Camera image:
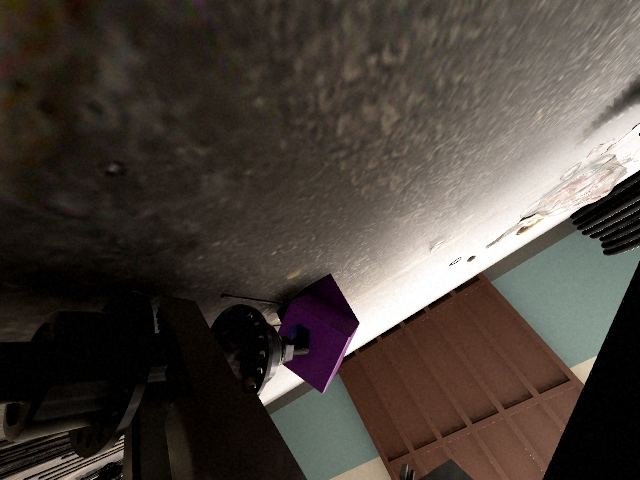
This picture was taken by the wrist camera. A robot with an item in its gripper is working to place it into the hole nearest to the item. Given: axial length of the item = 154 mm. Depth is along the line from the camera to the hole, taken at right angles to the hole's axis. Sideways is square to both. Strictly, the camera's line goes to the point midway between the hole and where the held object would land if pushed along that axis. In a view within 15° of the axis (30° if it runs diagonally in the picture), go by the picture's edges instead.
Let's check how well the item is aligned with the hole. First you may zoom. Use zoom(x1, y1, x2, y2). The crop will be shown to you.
zoom(220, 280, 340, 400)
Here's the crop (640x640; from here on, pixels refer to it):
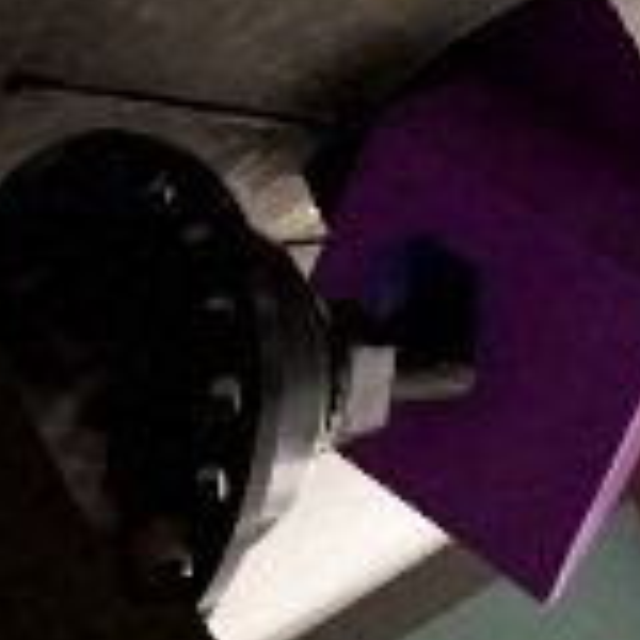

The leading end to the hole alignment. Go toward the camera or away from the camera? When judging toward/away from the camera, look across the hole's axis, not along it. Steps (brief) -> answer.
Leading end at (453, 364), hole at (426, 296)
Gap along the axis ≈ 6.6 mm
Pushed straight in, it lands at (476, 343)
Its miss has a component of 12.6 px toward the camera
Scale that way ≈ 7.34 px/mm
Offset = 12.6 / 7.34 = 1.7 mm
Answer: Away

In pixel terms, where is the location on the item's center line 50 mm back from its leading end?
(116, 391)

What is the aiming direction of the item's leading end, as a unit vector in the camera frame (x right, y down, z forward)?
[0.53, 0.30, 0.79]

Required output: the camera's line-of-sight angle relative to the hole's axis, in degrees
32 deg
